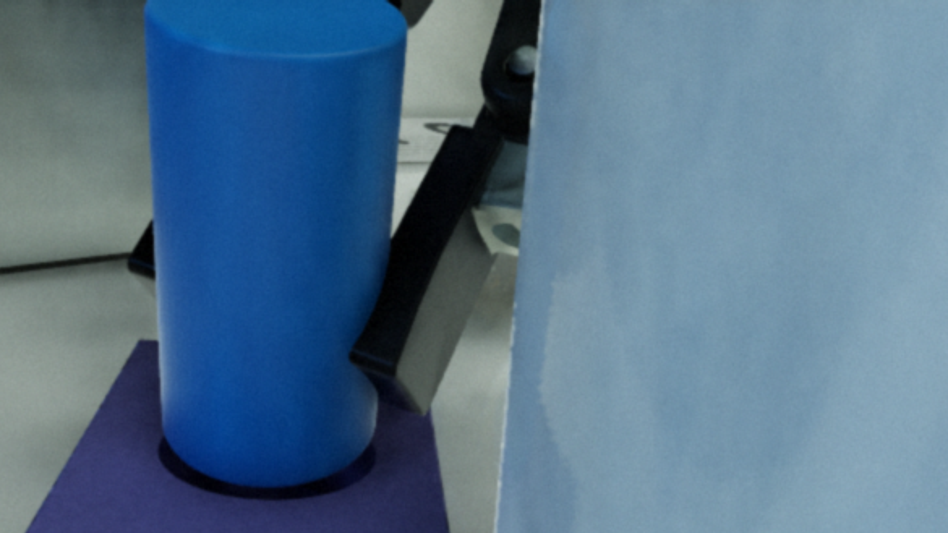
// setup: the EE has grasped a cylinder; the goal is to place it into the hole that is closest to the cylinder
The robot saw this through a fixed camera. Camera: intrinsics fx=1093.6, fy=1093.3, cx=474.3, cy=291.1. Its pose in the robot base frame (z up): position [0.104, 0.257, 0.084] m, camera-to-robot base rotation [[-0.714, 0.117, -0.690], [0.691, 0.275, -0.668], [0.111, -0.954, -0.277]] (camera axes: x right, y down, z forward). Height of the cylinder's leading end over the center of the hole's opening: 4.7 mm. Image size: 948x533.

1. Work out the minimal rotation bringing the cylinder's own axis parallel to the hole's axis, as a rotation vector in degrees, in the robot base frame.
[11, -10, 0]
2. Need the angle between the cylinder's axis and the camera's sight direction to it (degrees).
52°
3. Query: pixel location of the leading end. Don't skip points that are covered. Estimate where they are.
(270, 420)
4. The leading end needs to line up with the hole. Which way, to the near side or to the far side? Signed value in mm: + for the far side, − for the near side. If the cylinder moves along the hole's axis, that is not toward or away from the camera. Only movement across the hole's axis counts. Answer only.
0
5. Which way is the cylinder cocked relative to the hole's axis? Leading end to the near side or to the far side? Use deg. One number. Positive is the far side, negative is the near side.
15
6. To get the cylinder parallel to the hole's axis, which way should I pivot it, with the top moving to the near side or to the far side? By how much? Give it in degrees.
far side, 15°
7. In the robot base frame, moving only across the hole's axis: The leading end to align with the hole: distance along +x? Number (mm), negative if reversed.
0
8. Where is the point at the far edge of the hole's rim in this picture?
(271, 407)
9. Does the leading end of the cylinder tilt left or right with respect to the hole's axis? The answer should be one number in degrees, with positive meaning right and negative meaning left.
2
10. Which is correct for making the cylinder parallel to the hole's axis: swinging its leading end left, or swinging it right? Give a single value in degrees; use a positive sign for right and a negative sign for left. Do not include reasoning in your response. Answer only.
-2
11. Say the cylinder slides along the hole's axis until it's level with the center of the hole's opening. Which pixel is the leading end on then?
(268, 450)
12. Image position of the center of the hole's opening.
(269, 449)
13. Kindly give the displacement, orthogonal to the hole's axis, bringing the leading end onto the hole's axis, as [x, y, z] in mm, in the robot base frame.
[-0.2, -0.2, 0.0]
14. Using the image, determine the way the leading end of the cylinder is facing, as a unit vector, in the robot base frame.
[-0.17, -0.19, -0.97]
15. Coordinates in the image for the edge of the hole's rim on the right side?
(376, 453)
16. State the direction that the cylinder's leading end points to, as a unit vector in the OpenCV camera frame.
[-0.12, 0.85, 0.51]
